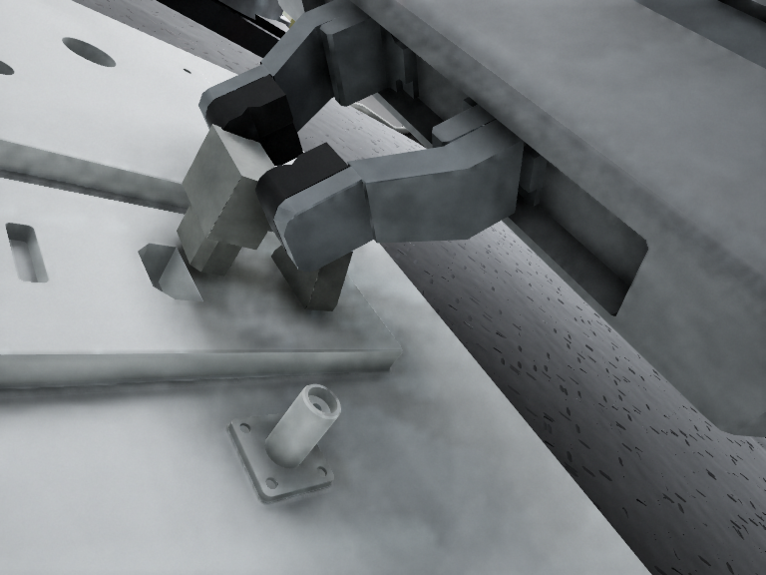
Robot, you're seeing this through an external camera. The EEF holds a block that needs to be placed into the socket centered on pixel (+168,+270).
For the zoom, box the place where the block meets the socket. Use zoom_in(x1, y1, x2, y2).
zoom_in(60, 120, 310, 370)
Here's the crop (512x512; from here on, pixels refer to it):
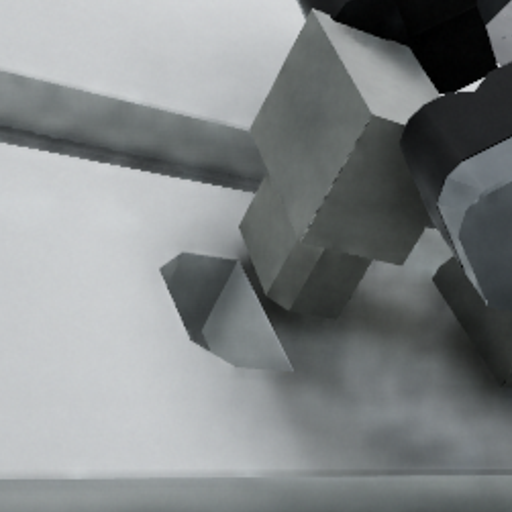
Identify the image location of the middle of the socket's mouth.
x=221, y=307
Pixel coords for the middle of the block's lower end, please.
x=285, y=267
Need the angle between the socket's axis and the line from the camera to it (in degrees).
57
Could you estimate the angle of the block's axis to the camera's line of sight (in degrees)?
60
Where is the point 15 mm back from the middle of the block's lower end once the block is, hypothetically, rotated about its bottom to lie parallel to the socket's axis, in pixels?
x=342, y=162
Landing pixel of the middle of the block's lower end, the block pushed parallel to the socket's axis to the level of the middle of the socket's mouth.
x=275, y=285
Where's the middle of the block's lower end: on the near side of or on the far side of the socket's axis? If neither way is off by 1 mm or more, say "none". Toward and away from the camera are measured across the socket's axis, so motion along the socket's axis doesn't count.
Far side
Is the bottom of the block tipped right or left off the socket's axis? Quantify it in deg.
1° left
